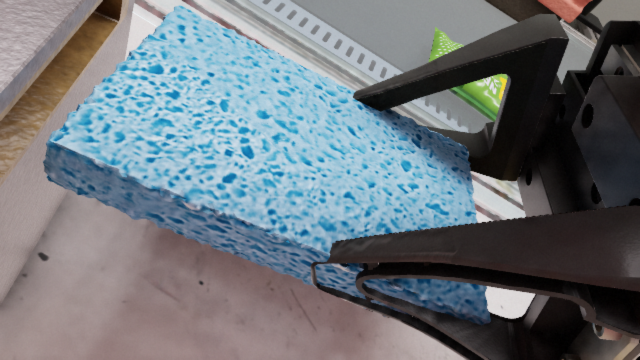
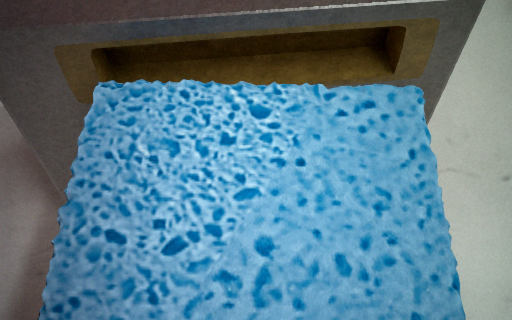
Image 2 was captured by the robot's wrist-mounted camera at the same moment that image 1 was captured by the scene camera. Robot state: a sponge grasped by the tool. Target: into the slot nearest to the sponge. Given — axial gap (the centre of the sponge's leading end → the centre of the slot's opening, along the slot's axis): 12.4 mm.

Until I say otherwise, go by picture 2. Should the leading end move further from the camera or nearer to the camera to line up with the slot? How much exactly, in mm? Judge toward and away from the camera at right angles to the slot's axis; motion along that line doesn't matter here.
0 mm
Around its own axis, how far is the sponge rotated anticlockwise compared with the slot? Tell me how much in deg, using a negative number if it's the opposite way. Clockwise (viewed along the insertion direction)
0
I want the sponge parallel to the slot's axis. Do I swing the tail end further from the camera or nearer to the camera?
further
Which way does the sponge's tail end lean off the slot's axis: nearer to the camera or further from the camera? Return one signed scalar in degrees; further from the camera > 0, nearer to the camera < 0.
-2
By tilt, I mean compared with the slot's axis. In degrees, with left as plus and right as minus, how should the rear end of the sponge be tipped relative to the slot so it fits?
-7°
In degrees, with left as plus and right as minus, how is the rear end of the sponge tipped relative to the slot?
+7°
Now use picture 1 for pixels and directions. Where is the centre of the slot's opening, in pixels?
(73, 60)
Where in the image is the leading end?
(119, 76)
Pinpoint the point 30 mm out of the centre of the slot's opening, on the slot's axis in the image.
(178, 100)
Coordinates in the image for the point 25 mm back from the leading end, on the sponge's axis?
(200, 112)
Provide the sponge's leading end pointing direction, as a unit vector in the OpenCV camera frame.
[-0.90, -0.40, -0.19]
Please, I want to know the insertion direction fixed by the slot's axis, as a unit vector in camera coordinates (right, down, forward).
[-0.90, -0.33, -0.29]
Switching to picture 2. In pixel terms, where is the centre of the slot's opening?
(252, 62)
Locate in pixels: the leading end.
(259, 100)
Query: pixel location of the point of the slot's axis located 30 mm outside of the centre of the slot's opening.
(265, 162)
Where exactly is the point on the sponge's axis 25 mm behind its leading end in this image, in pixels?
(257, 188)
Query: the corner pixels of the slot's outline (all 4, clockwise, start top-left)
(87, 47), (410, 24), (393, 75), (106, 97)
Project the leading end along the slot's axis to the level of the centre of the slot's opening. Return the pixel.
(254, 62)
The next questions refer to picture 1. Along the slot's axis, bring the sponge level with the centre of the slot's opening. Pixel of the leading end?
(74, 59)
